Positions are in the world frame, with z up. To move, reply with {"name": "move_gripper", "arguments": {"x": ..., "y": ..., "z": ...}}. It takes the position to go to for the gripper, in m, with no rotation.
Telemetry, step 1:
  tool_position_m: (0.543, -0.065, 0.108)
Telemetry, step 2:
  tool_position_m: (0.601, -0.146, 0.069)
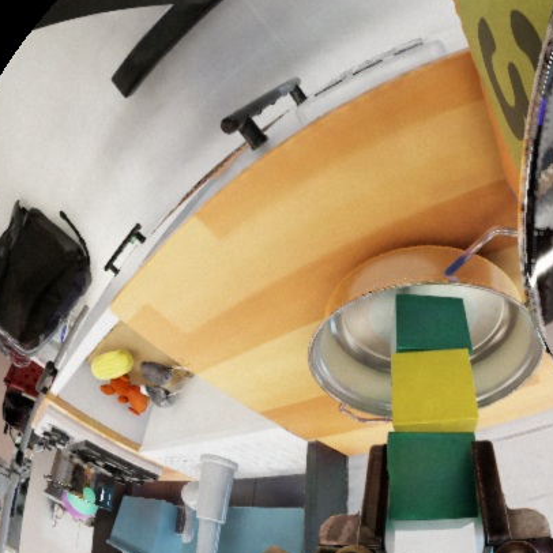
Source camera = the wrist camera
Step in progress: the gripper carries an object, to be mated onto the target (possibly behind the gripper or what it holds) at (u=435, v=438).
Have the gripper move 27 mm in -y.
{"name": "move_gripper", "arguments": {"x": 0.601, "y": -0.173, "z": 0.069}}
